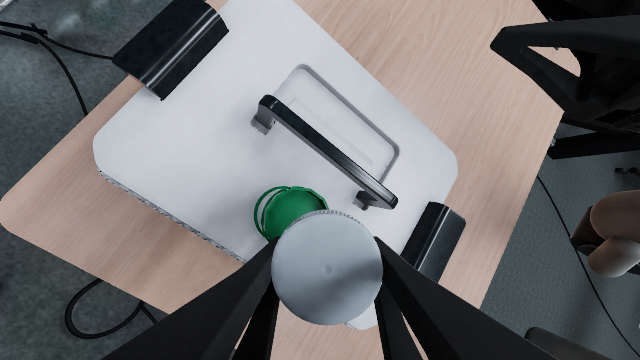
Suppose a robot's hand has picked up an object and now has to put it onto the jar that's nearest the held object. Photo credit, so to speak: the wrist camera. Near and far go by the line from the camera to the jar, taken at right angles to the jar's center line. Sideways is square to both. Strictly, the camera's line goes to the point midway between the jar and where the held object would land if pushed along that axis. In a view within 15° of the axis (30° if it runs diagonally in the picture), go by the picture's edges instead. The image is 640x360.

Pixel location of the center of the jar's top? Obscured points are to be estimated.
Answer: (299,221)
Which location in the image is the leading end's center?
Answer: (326,261)
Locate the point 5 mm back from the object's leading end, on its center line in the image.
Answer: (326,265)
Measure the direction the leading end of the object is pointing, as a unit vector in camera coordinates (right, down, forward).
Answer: [0.04, -0.01, 1.00]
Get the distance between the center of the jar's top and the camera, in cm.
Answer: 12.7 cm
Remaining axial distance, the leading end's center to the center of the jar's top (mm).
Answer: 29.7 mm
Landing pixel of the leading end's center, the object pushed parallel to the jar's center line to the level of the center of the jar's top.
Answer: (306,246)
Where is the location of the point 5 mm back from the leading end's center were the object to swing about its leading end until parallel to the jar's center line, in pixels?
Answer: (331,264)
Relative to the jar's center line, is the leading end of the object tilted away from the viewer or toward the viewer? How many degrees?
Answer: 16° away
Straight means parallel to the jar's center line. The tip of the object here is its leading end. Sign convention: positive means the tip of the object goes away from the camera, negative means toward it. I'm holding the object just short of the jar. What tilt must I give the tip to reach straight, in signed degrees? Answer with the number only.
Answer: -16
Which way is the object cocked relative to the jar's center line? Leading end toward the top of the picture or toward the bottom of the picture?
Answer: Up
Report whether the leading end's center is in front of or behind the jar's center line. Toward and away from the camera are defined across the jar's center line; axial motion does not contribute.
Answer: Behind
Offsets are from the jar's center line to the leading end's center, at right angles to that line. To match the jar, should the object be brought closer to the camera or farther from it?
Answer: Closer
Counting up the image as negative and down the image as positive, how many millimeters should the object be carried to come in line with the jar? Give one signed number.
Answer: -8.8 mm
